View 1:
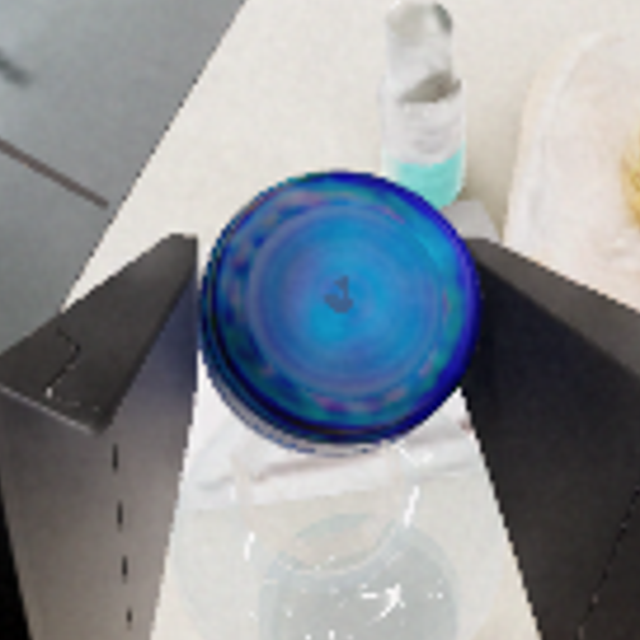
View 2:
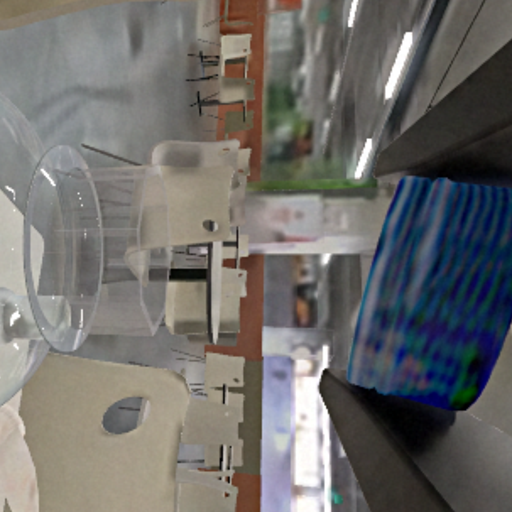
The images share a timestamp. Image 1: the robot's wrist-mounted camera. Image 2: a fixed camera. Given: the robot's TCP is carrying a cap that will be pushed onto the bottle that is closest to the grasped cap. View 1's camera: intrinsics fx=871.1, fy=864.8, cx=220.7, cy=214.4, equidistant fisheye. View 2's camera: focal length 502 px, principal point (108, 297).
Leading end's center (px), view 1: (328, 328)
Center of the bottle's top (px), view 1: (315, 465)
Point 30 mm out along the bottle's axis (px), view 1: (292, 391)
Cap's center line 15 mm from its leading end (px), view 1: (345, 299)
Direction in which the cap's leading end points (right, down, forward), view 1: [-0.01, 0.34, 0.94]
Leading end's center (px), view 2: (374, 281)
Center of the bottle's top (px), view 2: (156, 250)
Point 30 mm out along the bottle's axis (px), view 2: (363, 248)
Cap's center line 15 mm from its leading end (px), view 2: (492, 305)
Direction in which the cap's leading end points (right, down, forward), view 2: [-0.83, -0.24, 0.50]
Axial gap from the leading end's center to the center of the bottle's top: 33.0 mm
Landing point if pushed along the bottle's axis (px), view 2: (164, 279)
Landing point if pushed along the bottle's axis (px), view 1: (346, 422)
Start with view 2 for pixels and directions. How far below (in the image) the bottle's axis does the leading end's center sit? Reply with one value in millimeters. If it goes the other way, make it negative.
4.9
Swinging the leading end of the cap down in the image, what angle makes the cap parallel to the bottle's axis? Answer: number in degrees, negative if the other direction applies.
12
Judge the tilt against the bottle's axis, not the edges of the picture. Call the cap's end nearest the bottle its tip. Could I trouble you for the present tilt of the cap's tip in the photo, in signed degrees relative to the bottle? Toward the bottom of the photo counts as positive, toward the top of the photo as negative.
-12°
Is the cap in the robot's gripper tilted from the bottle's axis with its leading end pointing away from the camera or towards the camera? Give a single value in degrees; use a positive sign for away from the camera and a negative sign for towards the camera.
15
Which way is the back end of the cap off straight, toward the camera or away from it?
Toward the camera, by 15°.
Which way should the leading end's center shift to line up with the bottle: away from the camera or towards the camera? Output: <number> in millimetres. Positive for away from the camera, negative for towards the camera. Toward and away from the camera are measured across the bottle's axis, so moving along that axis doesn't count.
-7.0
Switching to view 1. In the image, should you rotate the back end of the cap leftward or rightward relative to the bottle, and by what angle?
Leftward, 8°
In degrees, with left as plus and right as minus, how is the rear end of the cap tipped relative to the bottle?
-8°
